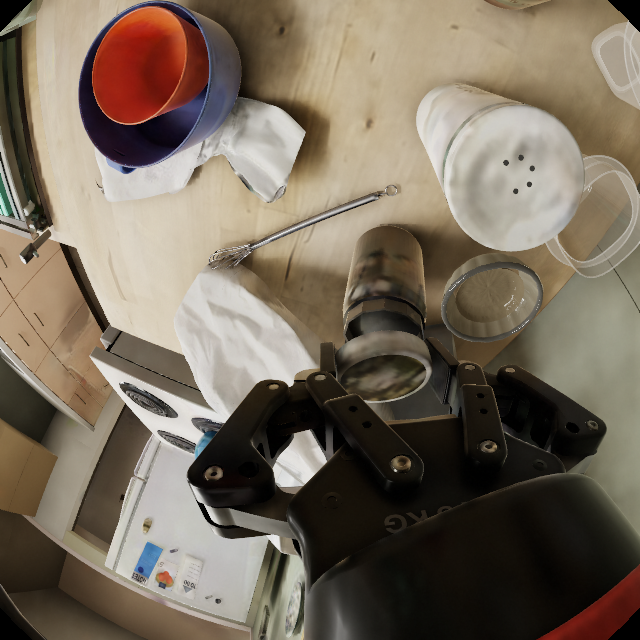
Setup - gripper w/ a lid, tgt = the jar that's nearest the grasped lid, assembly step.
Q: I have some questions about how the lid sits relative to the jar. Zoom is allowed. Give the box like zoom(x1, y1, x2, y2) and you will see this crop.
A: zoom(310, 250, 480, 420)
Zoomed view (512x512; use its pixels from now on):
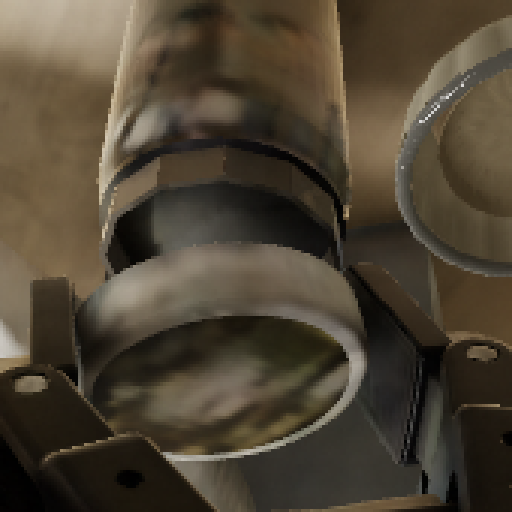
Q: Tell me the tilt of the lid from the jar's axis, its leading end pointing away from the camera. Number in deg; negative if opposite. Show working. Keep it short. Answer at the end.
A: Leading end at (214, 337)
10 mm back along its center line: (220, 383)
If it were straight, that would be at (209, 384)
The difference has a component of 0.1 px closer to the camera
At about 2.97 px/mm, that's 0.1 / 2.97 = 0.0 mm
Its tail end leans asin(0.0 / 10) = 0° that way
Answer: 0
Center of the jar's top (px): (220, 263)
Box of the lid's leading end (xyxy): [68, 239, 357, 413]
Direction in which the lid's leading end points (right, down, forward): [0.01, -0.73, 0.68]
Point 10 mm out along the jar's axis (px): (217, 303)
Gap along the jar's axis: 19.4 mm
